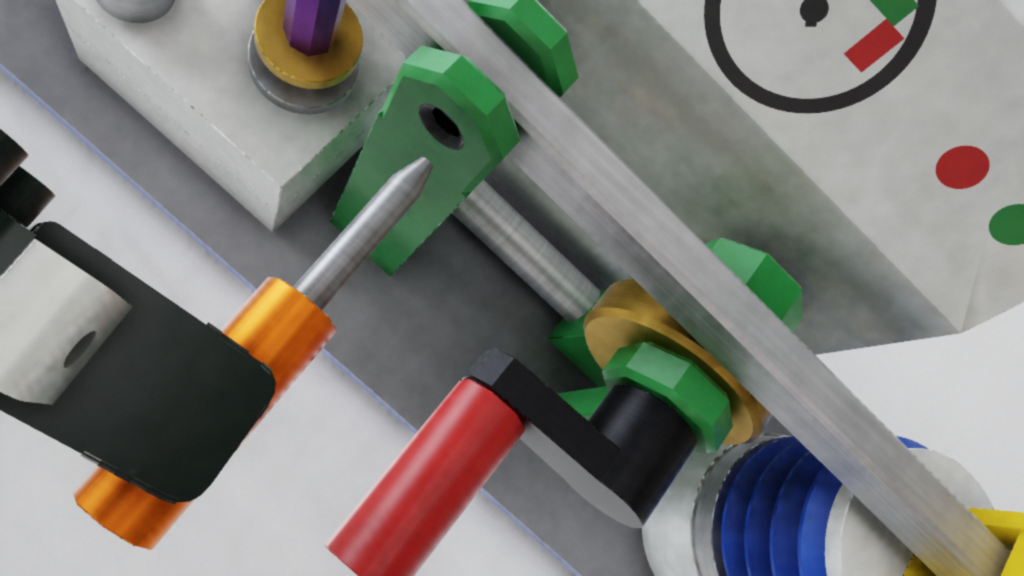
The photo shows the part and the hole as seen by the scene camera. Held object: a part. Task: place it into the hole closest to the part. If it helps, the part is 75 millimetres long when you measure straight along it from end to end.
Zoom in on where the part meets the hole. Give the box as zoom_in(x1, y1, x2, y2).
zoom_in(270, 30, 520, 280)
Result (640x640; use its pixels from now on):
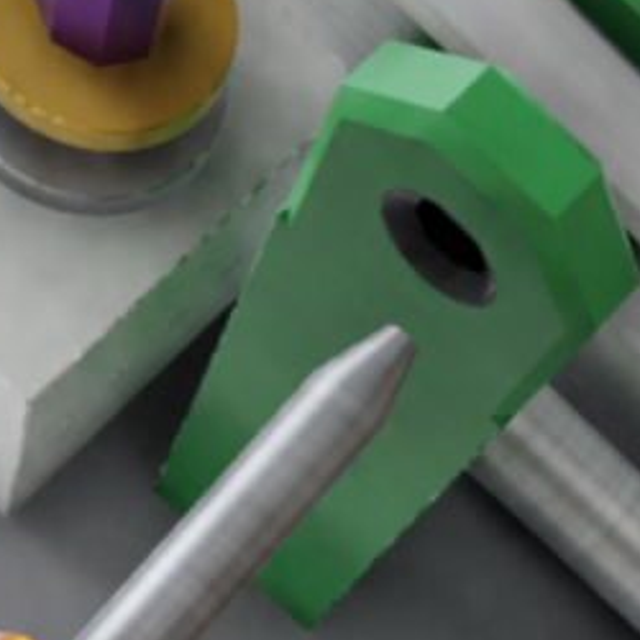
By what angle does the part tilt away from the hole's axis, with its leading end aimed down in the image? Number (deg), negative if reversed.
-3
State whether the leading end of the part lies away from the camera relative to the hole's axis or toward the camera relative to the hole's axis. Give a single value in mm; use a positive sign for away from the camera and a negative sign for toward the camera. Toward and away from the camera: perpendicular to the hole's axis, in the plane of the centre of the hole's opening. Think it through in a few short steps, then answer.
Leading end at [401, 339], hole at [438, 249]
Gap along the axis ≈ 7.4 mm
Pushed straight in, it lands at [469, 271]
Its miss has a component of 6.3 px toward the camera
Scale that way ≈ 6.25 px/mm
Offset = 6.3 / 6.25 = 1.0 mm
Answer: -1.0
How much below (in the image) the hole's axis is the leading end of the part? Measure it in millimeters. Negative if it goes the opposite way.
2.6
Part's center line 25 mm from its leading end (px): [167, 606]
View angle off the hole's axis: 64 degrees
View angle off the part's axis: 67 degrees
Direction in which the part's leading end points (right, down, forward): [0.57, -0.75, 0.34]
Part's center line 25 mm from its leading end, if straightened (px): [152, 591]
